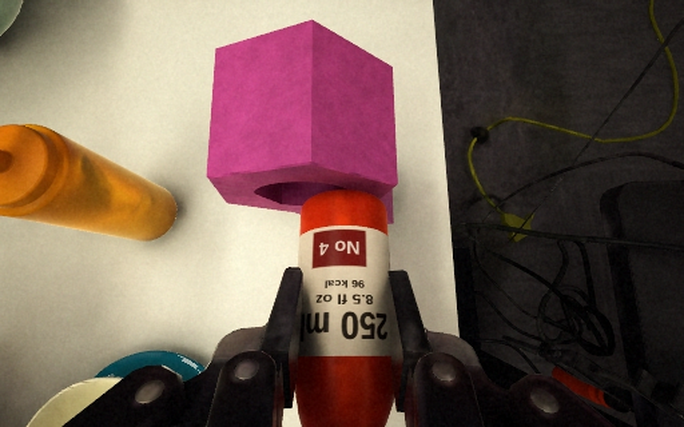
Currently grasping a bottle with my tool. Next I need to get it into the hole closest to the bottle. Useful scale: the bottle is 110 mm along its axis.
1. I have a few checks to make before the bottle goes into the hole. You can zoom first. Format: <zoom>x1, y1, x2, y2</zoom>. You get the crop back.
<zoom>170, 17, 580, 427</zoom>
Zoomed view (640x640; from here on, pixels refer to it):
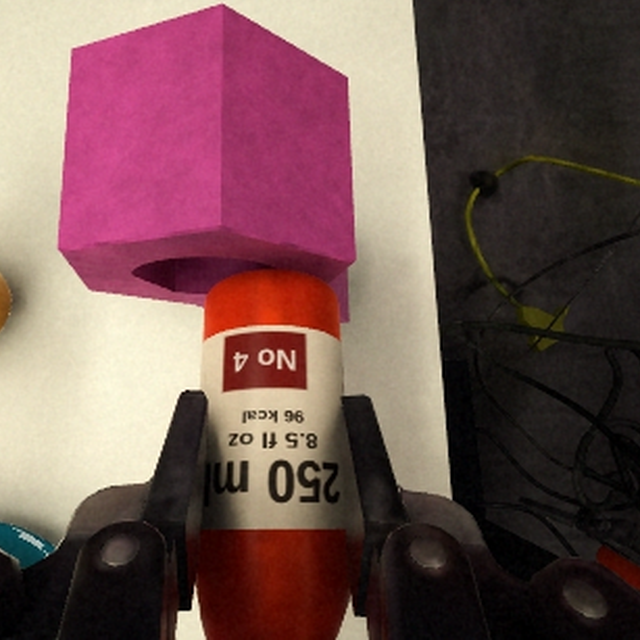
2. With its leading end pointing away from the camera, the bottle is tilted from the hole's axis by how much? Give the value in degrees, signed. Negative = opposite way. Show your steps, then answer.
If it were straight, the bottle would be seen about 78° from end-on
It's seen about 65° from end-on
Its back end leans 78 - 65 = 13° nearer to the camera, so its leading end points further from the camera
So: +13
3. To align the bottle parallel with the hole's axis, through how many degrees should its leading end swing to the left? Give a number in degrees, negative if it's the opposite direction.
+1
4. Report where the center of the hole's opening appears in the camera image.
(209, 278)
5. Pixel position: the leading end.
(271, 293)
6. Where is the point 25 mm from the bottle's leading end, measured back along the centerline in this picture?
(272, 393)
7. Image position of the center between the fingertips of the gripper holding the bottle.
(273, 425)
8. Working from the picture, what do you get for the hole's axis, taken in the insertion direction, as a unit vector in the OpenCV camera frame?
[-0.01, -0.98, 0.19]
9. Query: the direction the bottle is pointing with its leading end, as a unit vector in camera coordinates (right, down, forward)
[-0.01, -0.92, 0.40]
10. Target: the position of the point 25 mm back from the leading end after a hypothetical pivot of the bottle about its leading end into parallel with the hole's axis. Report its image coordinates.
(272, 396)
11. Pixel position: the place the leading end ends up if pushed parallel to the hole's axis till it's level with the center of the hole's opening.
(271, 277)
